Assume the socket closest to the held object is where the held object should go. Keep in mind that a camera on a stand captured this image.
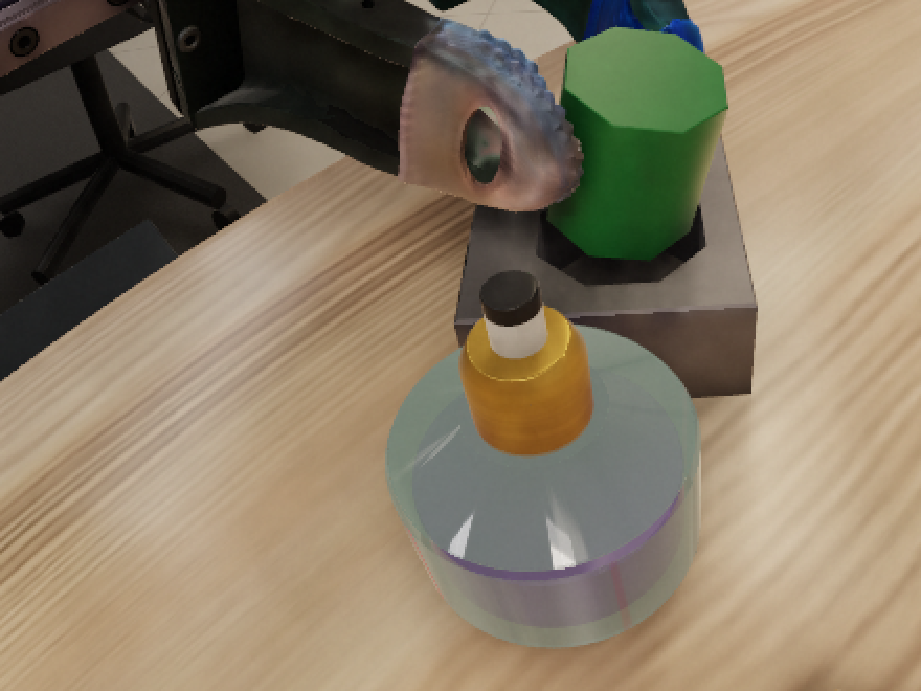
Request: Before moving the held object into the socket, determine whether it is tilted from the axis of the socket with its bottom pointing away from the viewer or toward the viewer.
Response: Away
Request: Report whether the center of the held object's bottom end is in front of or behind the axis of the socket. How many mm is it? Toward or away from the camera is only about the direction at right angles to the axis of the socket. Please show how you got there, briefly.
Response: Bottom at (618, 205), socket at (620, 229)
Gap along the axis ≈ 5.3 mm
Pushed straight in, it lands at (620, 229)
Its miss has a component of 0.7 px toward the viewer
Scale that way ≈ 3.52 px/mm
Offset = 0.7 / 3.52 = 0.2 mm
=> 0.2 mm in front
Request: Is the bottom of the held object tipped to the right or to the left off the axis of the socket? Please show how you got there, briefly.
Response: Bottom at (618, 205)
20 mm back along its center line: (637, 116)
If it were straight, that would be at (613, 101)
The difference has a component of 23.2 px to the right
At about 6.47 px/mm, that's 23.2 / 6.47 = 3.6 mm
Its top leans asin(3.6 / 20) = 10° that way, so its bottom points to the left
=> Left
